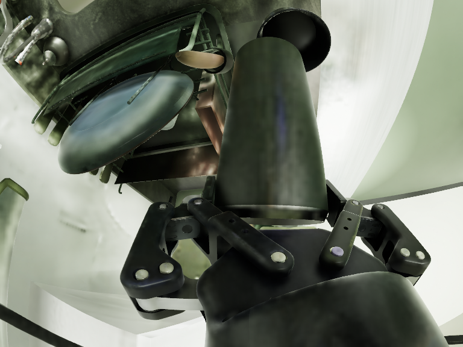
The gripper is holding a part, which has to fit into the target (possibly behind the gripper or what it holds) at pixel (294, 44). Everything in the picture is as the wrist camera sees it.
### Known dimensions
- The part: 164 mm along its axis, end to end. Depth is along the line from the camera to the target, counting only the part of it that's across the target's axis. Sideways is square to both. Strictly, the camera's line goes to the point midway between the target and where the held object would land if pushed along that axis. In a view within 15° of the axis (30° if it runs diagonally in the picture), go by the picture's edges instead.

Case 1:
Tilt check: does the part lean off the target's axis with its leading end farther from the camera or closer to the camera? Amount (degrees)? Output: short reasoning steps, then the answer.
Leading end at [268, 63]
50 mm back along its center line: [270, 99]
If it were straight, that would be at [275, 90]
The difference has a component of 7.7 px farther from the camera
At about 0.87 px/mm, that's 7.7 / 0.87 = 8.9 mm
Its tail end leans asin(8.9 / 50) = 10° that way, so its leading end points closer to the camera
Final answer: Closer, 10°

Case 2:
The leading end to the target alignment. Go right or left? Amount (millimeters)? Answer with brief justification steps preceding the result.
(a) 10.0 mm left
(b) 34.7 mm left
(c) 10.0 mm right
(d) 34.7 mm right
Leading end at [268, 63], target at [294, 44]
Gap along the axis ≈ 22.2 mm
Pushed straight in, it lands at [266, 54]
Its miss has a component of 30.2 px left
Scale that way ≈ 0.87 px/mm
Offset = 30.2 / 0.87 = 34.7 mm
Final answer: d

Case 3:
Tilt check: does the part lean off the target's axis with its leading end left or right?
Right
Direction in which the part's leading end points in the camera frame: [0.06, -0.95, 0.30]
